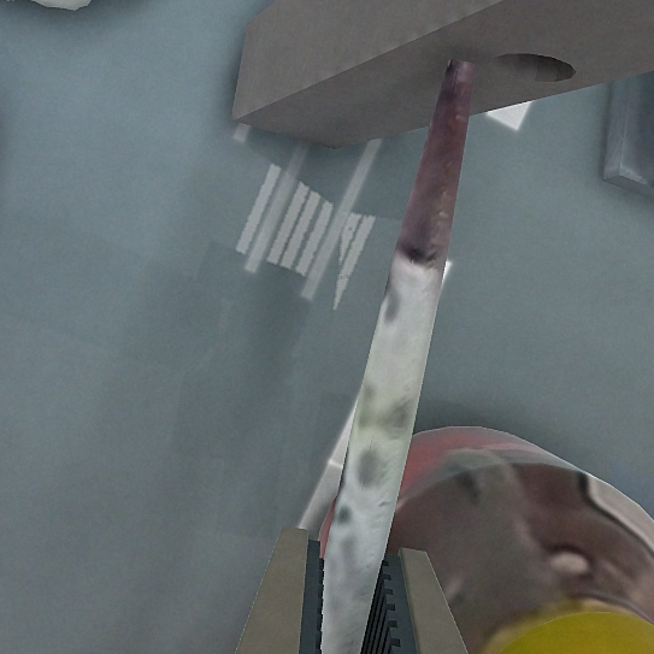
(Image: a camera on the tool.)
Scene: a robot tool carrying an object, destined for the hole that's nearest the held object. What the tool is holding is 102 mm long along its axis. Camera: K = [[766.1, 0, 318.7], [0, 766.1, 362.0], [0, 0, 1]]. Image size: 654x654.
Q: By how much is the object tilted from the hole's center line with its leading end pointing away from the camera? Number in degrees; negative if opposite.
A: -8

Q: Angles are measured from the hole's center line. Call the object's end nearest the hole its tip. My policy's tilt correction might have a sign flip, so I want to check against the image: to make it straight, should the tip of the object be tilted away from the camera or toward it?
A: The tip should be tilted away from the camera.

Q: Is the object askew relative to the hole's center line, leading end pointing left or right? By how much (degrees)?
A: Right, 2°

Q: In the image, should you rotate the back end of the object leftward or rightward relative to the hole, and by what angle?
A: Rightward, 2°

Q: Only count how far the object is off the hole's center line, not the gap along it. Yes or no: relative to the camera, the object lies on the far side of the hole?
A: No

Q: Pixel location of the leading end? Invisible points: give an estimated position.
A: (462, 63)

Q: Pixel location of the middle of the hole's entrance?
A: (532, 68)

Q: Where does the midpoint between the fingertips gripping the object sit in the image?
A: (342, 608)

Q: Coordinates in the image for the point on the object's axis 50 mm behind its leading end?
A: (383, 420)

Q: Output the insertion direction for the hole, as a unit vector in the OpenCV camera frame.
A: [0.18, -0.98, -0.07]

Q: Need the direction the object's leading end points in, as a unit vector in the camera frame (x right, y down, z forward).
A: [0.19, -0.96, -0.22]

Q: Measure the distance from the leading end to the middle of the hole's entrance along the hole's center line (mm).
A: 1.3 mm

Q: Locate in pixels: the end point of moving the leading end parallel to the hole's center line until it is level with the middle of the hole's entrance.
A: (464, 52)

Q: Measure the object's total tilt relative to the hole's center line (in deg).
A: 9°
